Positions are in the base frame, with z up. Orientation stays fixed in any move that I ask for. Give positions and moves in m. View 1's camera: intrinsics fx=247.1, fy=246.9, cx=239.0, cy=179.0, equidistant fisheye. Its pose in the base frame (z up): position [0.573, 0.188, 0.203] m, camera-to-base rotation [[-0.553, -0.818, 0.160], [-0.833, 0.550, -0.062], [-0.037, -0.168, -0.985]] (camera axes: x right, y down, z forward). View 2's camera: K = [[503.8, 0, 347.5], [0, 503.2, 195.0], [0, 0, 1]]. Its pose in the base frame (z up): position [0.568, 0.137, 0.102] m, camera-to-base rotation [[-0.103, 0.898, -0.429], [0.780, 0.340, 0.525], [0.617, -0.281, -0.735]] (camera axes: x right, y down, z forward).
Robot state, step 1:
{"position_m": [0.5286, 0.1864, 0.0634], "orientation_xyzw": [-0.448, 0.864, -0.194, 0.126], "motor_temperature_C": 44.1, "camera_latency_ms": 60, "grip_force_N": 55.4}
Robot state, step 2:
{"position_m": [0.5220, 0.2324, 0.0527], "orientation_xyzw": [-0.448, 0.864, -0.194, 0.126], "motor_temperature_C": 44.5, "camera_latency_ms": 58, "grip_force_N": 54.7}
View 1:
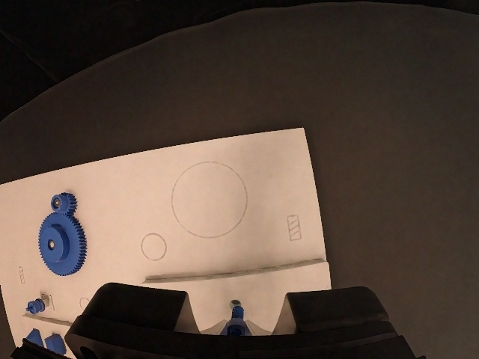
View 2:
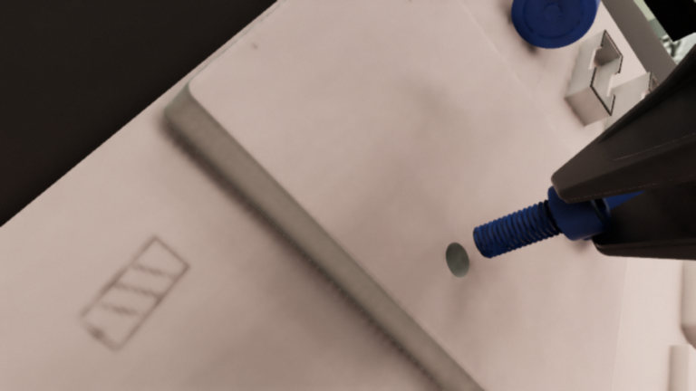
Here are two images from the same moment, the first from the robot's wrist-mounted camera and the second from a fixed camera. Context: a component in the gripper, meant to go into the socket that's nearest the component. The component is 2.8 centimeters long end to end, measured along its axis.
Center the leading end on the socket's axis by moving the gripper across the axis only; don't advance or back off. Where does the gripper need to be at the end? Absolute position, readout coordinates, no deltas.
[0.5241, 0.2340, 0.0527]
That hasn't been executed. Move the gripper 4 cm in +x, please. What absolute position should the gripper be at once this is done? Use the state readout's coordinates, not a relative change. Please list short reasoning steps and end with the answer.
Now at [0.5220, 0.2324, 0.0527]
Move by [0.0400, 0.0000, 0.0000]
x: 0.5220 + 0.0400 = 0.5620
y: 0.2324 + 0.0000 = 0.2324
z: 0.0527 + 0.0000 = 0.0527
Answer: [0.5620, 0.2324, 0.0527]
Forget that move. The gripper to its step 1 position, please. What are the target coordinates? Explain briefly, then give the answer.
Now at [0.5220, 0.2324, 0.0527]
Move by [0.0066, -0.0460, 0.0107]
x: 0.5220 + 0.0066 = 0.5286
y: 0.2324 - 0.0460 = 0.1864
z: 0.0527 + 0.0107 = 0.0634
Answer: [0.5286, 0.1864, 0.0634]
